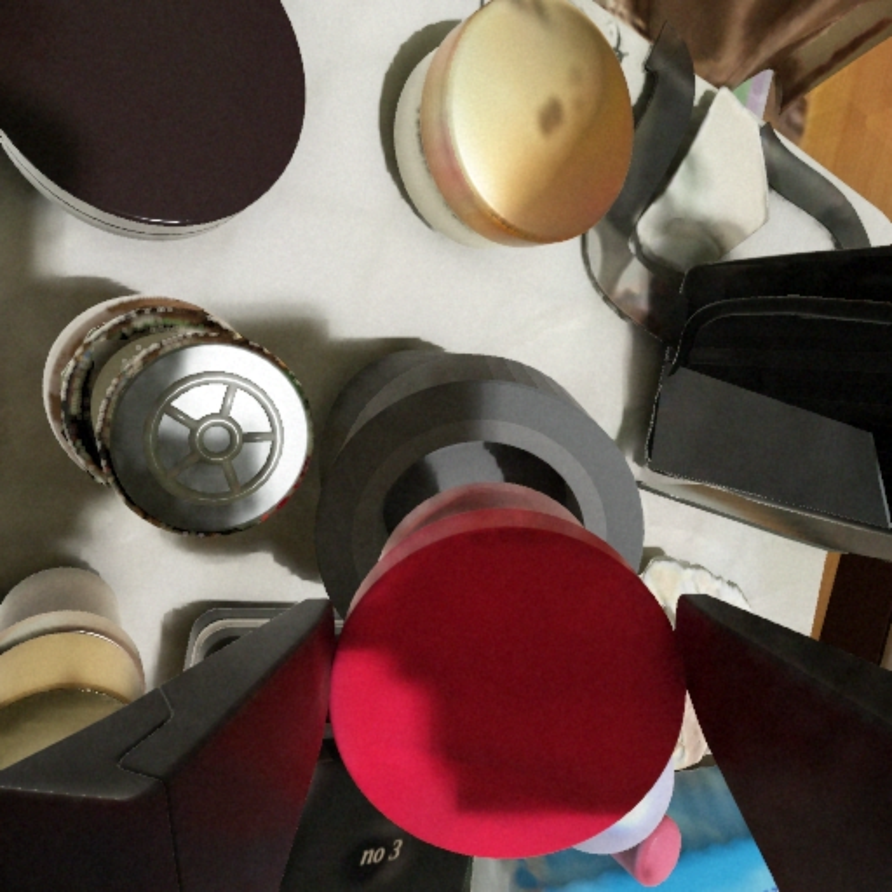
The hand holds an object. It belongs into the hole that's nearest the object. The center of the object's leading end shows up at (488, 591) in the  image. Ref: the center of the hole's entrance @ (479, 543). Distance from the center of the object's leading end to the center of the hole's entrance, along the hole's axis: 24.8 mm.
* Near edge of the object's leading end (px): (473, 481)
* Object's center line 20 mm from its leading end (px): (495, 632)
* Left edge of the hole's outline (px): (374, 556)
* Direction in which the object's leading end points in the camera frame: [0.00, -0.17, 0.99]
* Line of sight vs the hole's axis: 24°
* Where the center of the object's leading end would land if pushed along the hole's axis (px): (482, 543)
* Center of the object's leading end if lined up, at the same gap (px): (485, 591)
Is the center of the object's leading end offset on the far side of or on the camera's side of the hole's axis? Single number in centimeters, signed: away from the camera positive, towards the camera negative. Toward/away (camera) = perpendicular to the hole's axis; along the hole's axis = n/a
0.02
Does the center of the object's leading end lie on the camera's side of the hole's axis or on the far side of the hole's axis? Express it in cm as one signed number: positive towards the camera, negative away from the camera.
-0.02
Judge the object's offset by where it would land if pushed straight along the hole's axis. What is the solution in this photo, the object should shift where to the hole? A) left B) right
A
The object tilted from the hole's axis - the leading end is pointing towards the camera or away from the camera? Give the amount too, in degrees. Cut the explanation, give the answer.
6° away
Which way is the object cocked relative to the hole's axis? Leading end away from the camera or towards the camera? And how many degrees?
6° away
